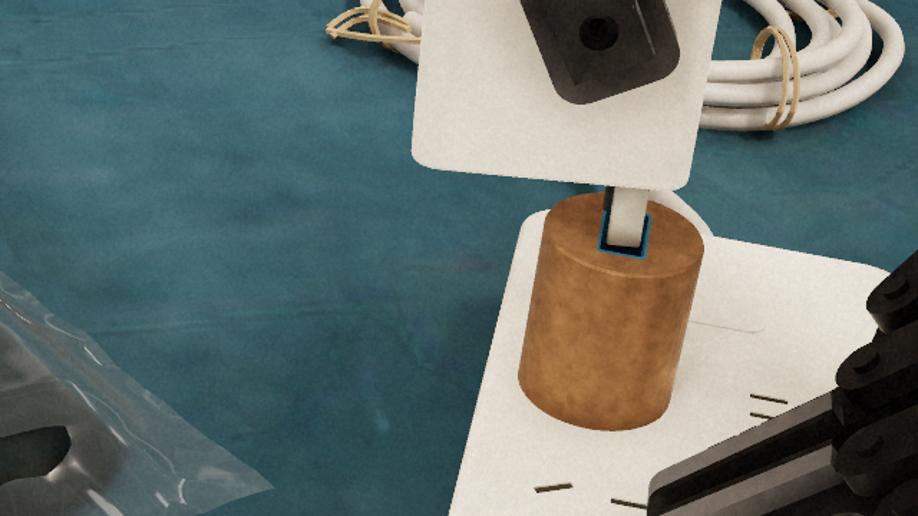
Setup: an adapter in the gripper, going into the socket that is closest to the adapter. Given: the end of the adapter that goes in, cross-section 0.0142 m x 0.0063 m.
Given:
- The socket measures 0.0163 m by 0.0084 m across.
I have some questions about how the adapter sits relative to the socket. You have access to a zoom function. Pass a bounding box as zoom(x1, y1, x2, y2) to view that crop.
zoom(480, 50, 760, 330)
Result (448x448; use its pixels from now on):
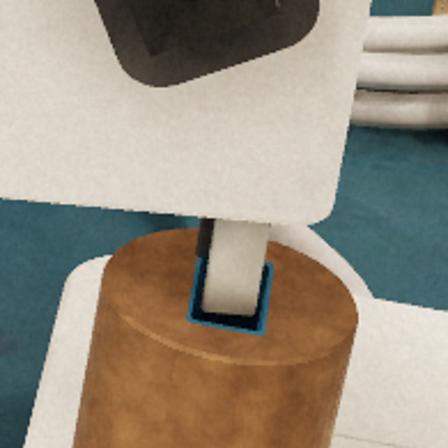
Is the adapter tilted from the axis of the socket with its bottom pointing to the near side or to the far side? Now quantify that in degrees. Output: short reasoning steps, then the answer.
If it were straight, the adapter would be seen about 61° from end-on
It's seen about 61° from end-on
Its top leans 61 - 61 = 0°
So: 0 degrees
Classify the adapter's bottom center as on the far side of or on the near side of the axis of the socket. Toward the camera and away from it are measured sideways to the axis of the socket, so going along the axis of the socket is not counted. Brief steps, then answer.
Bottom at (224, 285), socket at (230, 291)
Gap along the axis ≈ 2.0 mm
Pushed straight in, it lands at (221, 299)
Its miss has a component of 9.5 px to the near side
Scale that way ≈ 4.12 px/mm
Offset = 9.5 / 4.12 = 2.3 mm
So: Near side
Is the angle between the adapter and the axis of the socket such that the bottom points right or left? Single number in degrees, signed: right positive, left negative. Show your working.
Bottom at (224, 285)
20 mm back along its center line: (249, 134)
If it were straight, that would be at (254, 135)
The difference has a component of 4.8 px left
At about 8.75 px/mm, that's 4.8 / 8.75 = 0.5 mm
Its top leans asin(0.5 / 20) = 1° that way, so its bottom points right
So: 1
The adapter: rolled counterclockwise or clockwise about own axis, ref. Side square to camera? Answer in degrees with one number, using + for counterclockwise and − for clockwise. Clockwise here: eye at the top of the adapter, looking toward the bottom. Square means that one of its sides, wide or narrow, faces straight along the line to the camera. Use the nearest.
8
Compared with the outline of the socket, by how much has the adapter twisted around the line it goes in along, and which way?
Anticlockwise, 8°.
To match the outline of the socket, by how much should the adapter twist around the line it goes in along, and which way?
Clockwise, 8°.
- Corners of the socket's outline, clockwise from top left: (201, 253), (270, 266), (261, 332), (190, 318)
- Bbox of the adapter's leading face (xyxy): [194, 252, 254, 318]
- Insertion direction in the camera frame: [-0.13, 0.85, 0.51]
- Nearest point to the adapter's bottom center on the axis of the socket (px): (233, 277)
